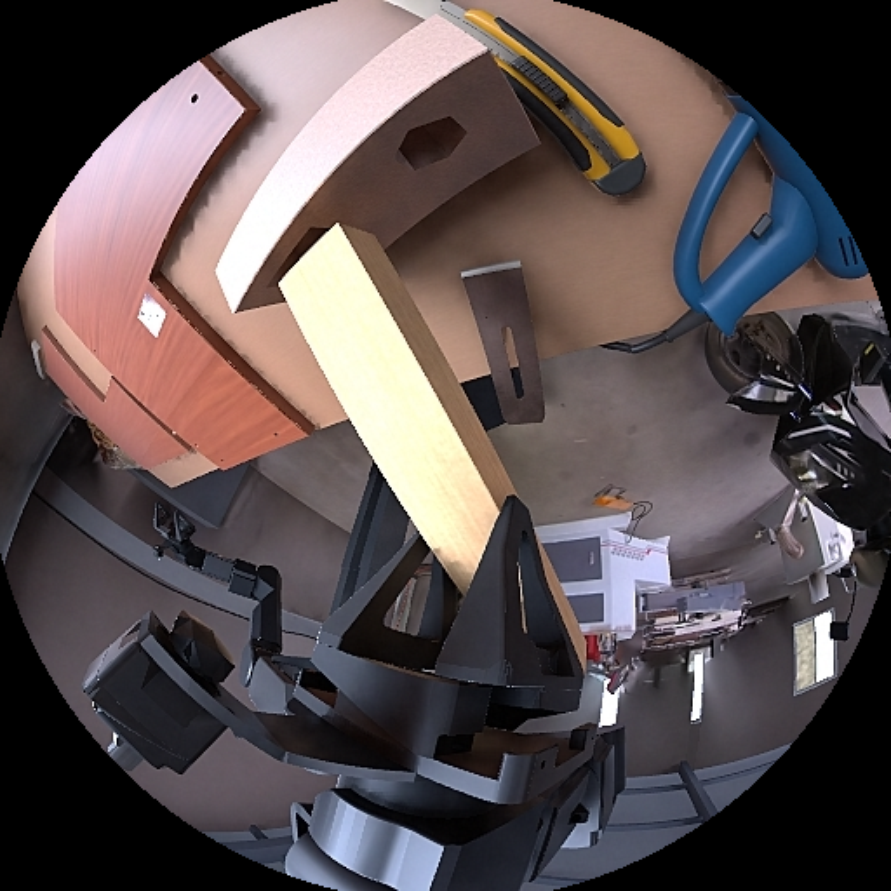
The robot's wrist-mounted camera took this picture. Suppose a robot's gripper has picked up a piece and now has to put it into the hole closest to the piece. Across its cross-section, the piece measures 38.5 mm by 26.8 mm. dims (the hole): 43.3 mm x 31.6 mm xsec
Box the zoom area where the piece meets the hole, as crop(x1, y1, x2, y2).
crop(70, 110, 560, 600)
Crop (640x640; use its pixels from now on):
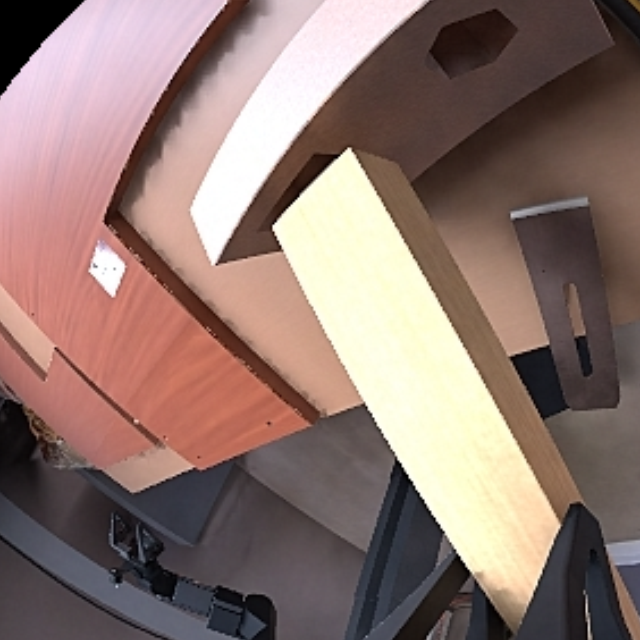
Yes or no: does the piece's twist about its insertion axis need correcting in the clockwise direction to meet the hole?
No
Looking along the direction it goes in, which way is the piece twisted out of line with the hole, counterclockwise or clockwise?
It's twisted 8.8° clockwise out of line.
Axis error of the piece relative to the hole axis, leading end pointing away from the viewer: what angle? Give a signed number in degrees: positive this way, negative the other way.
1.1
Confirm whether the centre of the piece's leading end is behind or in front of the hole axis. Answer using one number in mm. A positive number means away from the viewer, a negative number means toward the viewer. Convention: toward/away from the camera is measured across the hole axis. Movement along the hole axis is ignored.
-16.1
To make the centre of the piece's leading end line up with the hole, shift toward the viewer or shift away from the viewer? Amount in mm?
Away, 16.1 mm
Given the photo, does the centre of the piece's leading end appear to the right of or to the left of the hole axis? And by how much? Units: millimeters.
Right, 6.2 mm
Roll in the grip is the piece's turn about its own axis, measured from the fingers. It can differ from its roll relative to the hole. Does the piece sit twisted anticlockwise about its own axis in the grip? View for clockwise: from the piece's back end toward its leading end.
No
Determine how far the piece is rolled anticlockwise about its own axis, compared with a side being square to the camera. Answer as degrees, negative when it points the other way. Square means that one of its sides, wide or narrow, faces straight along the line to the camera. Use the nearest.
29.9
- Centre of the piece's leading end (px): (333, 191)
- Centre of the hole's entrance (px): (314, 193)
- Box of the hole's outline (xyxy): [255, 152, 378, 232]
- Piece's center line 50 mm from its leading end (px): (402, 315)
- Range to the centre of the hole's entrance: 16.6 cm
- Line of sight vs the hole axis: 61.2 degrees
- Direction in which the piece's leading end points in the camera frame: [-0.48, -0.85, -0.20]
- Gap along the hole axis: 11.9 mm
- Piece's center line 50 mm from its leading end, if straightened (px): (402, 315)
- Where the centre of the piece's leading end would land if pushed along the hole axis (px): (320, 166)
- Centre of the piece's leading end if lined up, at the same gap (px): (327, 217)
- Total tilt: 1.1 degrees
